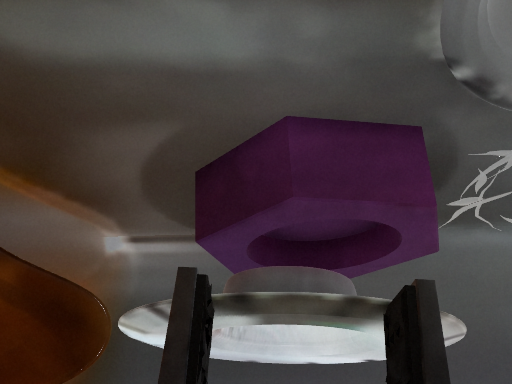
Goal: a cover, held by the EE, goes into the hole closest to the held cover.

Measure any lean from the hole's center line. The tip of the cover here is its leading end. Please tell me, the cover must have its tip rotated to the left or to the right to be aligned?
To the left.
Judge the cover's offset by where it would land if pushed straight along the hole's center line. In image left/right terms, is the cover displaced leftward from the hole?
Yes
